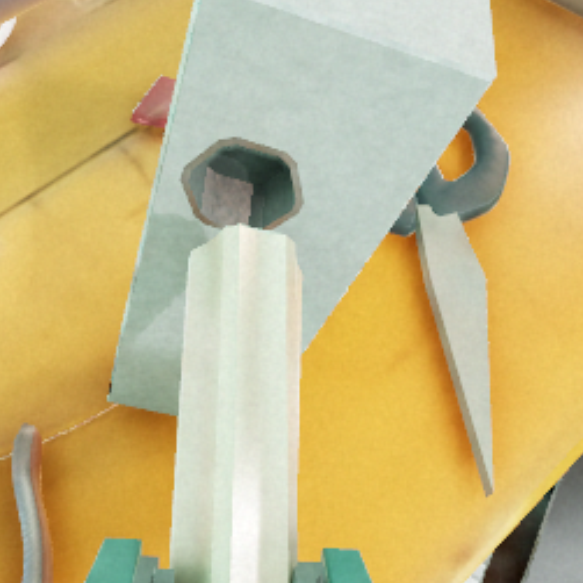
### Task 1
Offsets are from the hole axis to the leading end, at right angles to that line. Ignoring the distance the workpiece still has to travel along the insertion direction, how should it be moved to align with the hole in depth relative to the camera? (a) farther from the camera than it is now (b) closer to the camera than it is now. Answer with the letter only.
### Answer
a

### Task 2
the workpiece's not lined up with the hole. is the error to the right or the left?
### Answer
to the right

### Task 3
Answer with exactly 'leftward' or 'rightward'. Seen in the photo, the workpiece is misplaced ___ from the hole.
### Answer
rightward

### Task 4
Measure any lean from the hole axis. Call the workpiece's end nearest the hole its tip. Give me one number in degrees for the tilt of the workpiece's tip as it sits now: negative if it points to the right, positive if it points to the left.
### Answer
+3°
